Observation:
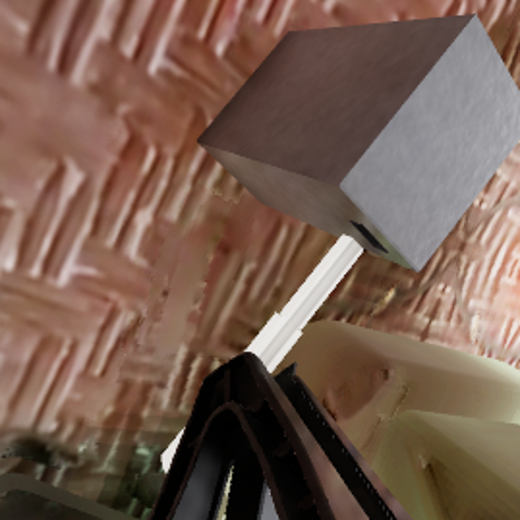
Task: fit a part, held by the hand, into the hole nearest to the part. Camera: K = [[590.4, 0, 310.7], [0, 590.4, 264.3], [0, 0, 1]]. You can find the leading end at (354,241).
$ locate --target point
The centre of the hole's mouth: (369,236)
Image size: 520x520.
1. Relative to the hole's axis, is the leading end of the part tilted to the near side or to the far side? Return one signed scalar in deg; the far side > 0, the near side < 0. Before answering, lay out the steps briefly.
If it were straight, the part would be seen about 79° from end-on
It's seen about 80° from end-on
Its back end leans 80 - 79 = 1° to the far side, so its leading end points to the near side
Answer: -1
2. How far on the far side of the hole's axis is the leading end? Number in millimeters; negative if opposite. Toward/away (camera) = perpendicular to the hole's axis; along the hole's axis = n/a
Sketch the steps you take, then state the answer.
Leading end at (354,241), hole at (369,236)
Gap along the axis ≈ 1.8 mm
Pushed straight in, it lands at (358,235)
Its miss has a component of 5.1 px to the far side
Scale that way ≈ 0.91 px/mm
Offset = 5.1 / 0.91 = 5.6 mm
Answer: +5.6
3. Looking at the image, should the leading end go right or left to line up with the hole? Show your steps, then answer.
Leading end at (354,241), hole at (369,236)
Gap along the axis ≈ 1.8 mm
Pushed straight in, it lands at (358,235)
Its miss has a component of 9.0 px left
Scale that way ≈ 4.4 px/mm
Offset = 9.0 / 4.4 = 2.0 mm
Answer: right
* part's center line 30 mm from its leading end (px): (272,343)
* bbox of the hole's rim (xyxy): [347, 218, 390, 254]
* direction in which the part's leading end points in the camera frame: [0.62, -0.78, 0.10]
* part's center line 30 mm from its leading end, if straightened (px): (273,344)
